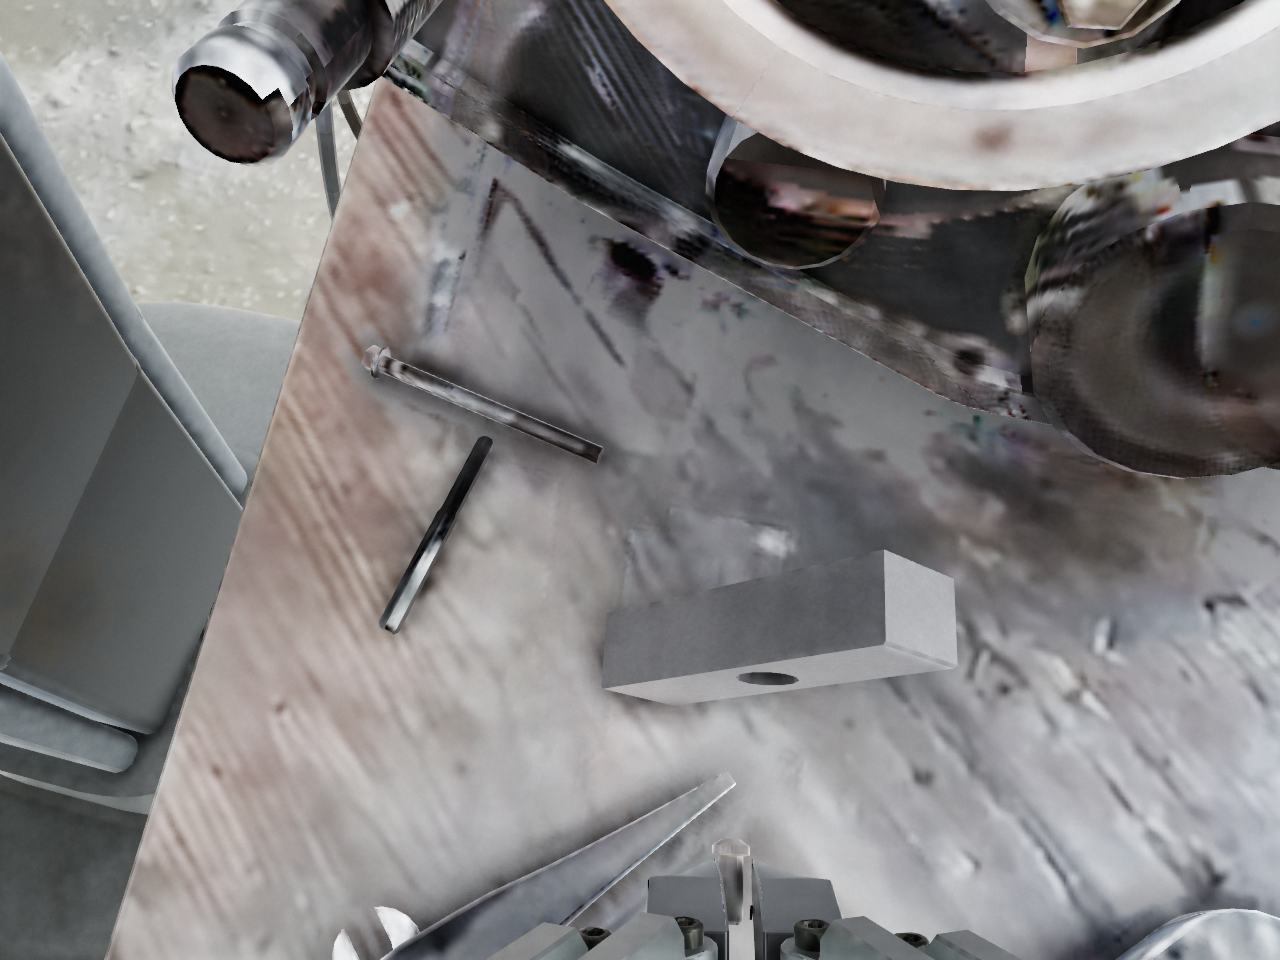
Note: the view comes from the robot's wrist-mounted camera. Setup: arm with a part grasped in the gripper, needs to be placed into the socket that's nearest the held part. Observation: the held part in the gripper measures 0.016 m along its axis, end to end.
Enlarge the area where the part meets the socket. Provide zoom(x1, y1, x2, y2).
zoom(500, 530, 930, 960)
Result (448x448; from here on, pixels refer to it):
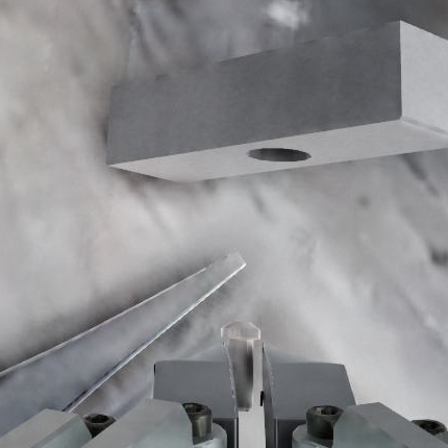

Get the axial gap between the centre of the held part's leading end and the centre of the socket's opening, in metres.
0.0320

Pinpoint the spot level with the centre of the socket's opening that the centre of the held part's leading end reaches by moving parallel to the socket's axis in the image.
(245, 156)

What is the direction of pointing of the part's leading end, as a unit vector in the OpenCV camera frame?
[0.04, -0.93, 0.36]

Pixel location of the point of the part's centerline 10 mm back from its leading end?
(240, 377)

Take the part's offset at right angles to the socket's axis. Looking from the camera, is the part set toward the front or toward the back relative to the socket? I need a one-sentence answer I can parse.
It is set toward the back.

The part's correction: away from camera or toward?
Toward the camera.

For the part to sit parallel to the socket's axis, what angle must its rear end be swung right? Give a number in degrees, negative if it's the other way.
-1

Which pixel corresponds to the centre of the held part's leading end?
(240, 322)
